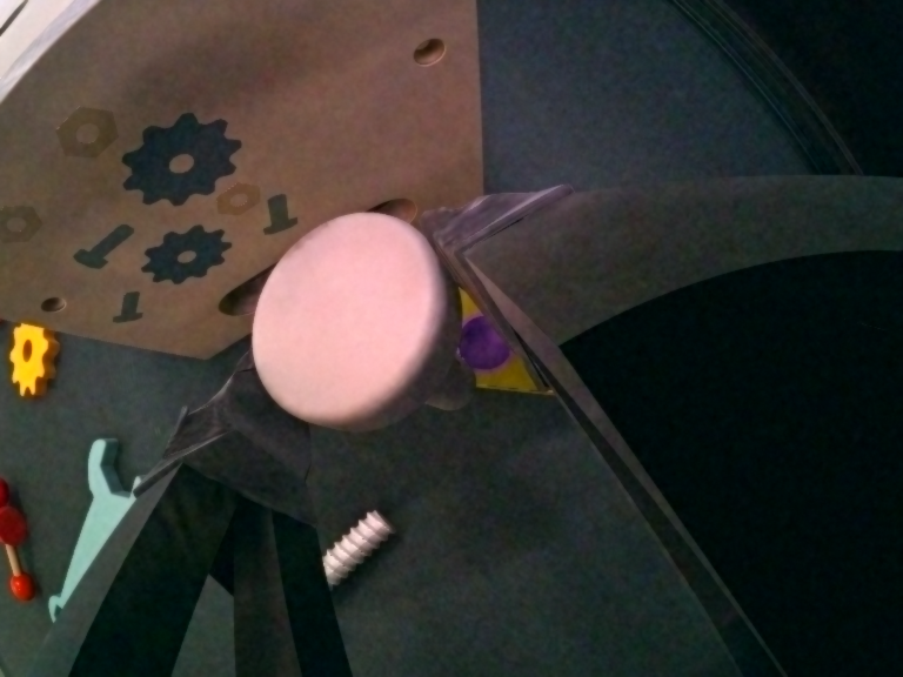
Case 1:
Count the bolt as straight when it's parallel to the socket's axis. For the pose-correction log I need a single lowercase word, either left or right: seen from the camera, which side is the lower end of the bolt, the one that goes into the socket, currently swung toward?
right
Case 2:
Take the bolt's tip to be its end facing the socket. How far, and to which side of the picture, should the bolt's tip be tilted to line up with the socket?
14° to the left
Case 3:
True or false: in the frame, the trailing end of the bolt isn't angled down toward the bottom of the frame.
True
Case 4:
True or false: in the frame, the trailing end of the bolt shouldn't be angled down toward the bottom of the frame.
False
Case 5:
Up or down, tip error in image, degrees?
Down 10°
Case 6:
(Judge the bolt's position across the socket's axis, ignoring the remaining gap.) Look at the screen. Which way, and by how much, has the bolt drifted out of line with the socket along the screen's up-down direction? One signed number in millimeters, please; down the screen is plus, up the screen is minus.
+13 mm
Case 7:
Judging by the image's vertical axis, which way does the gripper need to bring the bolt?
Up
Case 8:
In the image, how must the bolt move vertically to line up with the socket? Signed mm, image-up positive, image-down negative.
+13 mm
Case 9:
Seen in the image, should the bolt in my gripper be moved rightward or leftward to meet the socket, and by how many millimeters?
Rightward, 9 mm
